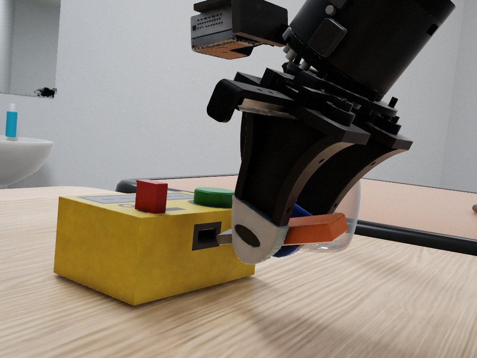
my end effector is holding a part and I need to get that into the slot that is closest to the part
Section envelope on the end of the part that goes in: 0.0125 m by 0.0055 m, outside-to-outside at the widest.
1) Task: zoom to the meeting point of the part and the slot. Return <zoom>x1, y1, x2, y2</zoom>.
<zoom>170, 180, 270, 280</zoom>
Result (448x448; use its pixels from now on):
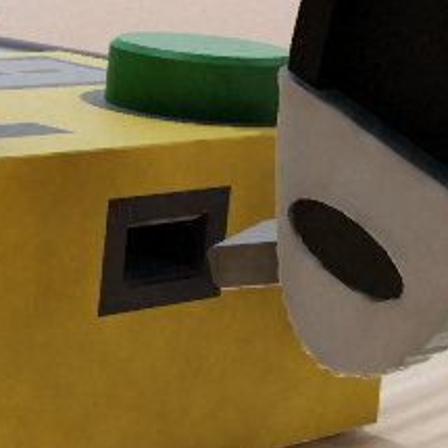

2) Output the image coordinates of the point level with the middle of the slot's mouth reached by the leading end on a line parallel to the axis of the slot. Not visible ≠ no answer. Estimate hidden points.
(165,237)

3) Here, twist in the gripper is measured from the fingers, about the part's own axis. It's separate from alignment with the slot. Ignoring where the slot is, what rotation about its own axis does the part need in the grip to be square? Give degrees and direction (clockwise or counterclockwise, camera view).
11° clockwise

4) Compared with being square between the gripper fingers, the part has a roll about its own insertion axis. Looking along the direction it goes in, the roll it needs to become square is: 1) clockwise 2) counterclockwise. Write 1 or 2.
1

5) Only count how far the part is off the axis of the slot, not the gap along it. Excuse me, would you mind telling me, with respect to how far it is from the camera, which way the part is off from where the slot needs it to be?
Too near the camera

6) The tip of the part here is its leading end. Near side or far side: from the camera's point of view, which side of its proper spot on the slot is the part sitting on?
Near side

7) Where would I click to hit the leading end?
(235,255)

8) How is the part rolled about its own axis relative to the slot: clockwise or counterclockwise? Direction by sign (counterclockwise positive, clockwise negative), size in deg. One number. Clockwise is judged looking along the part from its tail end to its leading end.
+11

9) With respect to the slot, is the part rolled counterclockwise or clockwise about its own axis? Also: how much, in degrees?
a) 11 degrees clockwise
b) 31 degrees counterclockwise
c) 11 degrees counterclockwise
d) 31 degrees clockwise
c

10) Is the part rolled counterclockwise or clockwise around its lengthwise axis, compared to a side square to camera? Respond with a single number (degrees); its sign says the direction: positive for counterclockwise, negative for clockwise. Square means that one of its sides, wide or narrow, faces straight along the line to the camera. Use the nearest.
+14

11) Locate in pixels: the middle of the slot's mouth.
(165,249)

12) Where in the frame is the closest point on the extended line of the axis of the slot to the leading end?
(235,267)

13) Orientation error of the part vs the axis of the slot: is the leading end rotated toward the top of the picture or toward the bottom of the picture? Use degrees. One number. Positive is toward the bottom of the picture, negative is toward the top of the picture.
+15

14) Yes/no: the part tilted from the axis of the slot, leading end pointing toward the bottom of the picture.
Yes

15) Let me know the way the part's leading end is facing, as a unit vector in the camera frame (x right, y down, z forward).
[-0.80, 0.13, 0.58]

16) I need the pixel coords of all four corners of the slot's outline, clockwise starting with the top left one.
(130,224), (205,215), (199,273), (124,284)

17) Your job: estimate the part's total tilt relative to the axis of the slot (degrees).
15 degrees
